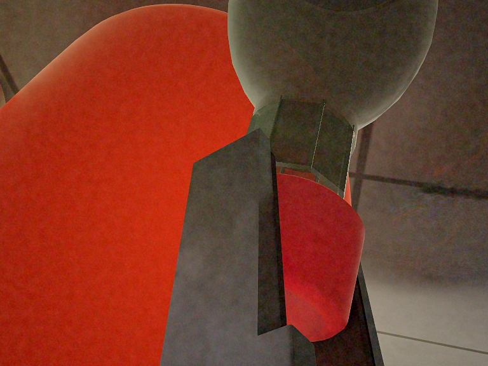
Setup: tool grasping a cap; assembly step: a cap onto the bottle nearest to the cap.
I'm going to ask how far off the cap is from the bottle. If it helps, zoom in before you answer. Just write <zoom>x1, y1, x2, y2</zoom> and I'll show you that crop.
<zoom>160, 70, 420, 330</zoom>
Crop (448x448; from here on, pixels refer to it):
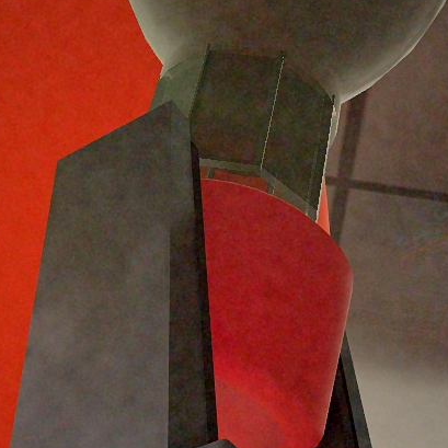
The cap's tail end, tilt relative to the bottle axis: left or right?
left
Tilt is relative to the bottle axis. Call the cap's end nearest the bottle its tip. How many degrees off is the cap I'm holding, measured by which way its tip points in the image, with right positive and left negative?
4°
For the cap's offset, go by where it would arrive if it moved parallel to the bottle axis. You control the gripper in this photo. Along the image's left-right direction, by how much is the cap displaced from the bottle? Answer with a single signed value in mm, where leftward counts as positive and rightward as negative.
-2.0 mm
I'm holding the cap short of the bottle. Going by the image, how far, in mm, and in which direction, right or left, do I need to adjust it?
2.0 mm, left
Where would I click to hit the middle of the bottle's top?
x=219, y=221
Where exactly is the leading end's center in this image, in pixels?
x=229, y=249
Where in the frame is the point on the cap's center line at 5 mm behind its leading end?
x=219, y=282
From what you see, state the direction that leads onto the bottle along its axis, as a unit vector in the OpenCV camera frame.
[0.23, -0.78, 0.59]
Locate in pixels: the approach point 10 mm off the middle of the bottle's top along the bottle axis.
x=204, y=285
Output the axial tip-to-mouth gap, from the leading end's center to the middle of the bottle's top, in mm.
4.1 mm
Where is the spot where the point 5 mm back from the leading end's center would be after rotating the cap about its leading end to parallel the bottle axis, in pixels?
x=222, y=282
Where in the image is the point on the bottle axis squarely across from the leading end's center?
x=213, y=247
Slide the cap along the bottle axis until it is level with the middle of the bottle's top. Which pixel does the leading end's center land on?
x=235, y=223
